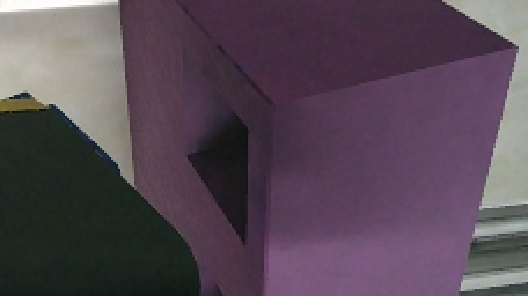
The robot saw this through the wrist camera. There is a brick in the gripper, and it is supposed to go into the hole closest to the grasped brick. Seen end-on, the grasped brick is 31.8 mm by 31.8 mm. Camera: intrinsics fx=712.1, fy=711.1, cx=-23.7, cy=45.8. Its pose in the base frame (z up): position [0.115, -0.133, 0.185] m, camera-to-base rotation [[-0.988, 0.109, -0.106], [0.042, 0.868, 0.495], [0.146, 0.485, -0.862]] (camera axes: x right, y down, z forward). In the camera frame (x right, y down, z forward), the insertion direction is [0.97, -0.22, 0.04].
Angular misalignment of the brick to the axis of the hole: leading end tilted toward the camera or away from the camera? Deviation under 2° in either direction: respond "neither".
away
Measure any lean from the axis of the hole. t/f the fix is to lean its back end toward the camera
false
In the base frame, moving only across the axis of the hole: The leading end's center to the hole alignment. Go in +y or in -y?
-y
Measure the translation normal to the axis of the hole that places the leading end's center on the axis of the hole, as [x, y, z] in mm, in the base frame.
[0.4, -3.0, 3.7]
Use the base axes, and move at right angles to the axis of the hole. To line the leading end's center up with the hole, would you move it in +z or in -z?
+z
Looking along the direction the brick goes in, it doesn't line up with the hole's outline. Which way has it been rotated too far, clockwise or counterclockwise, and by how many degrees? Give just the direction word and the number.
clockwise 7
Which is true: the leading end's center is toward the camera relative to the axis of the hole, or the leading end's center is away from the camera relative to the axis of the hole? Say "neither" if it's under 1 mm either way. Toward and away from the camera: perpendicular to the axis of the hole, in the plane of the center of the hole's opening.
away
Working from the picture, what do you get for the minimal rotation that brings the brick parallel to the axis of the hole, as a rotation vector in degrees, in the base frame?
[-3, 22, 7]
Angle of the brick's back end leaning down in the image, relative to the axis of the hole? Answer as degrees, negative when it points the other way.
9
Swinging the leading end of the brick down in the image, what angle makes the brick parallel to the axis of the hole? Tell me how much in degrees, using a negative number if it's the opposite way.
9
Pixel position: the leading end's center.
(79, 175)
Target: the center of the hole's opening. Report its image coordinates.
(213, 144)
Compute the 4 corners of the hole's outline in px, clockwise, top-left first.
(182, 47), (248, 129), (246, 248), (186, 155)
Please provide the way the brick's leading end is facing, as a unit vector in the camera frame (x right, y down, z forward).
[0.86, -0.28, 0.42]
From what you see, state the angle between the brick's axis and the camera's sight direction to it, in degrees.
61
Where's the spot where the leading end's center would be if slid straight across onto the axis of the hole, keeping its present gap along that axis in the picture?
(82, 175)
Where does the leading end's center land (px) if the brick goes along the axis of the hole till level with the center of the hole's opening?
(206, 144)
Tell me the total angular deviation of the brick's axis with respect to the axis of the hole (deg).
23
